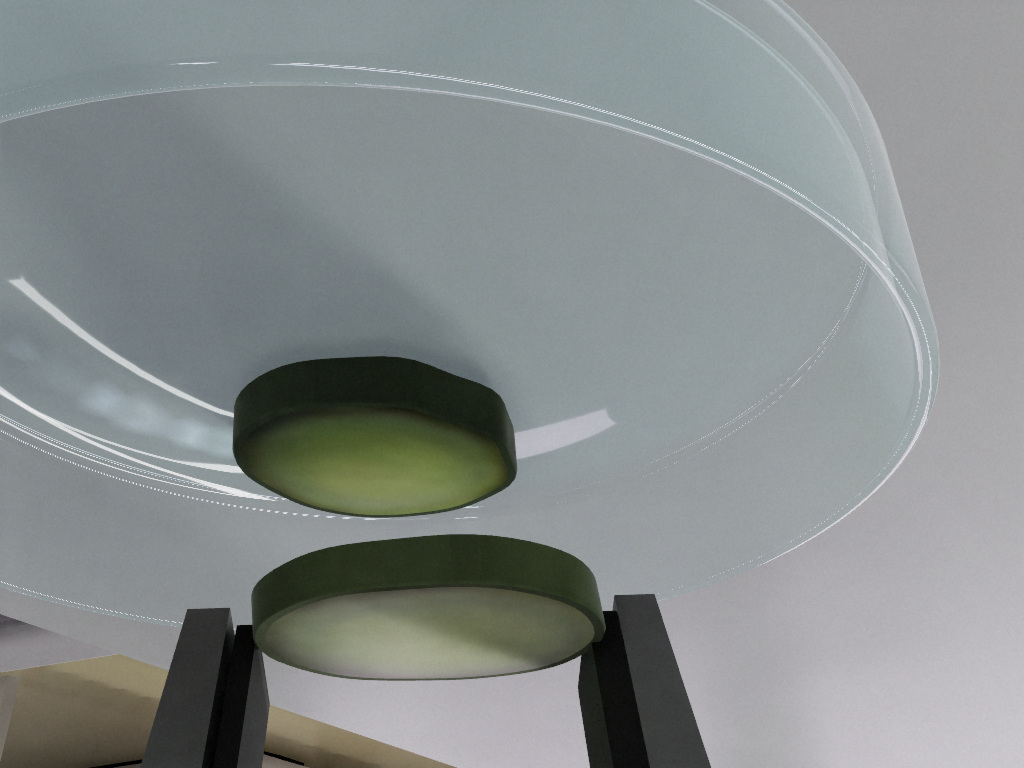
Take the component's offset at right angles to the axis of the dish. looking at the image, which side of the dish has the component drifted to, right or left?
right
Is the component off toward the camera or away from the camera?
away from the camera
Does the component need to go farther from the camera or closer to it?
Closer to the camera, by 12.1 mm.
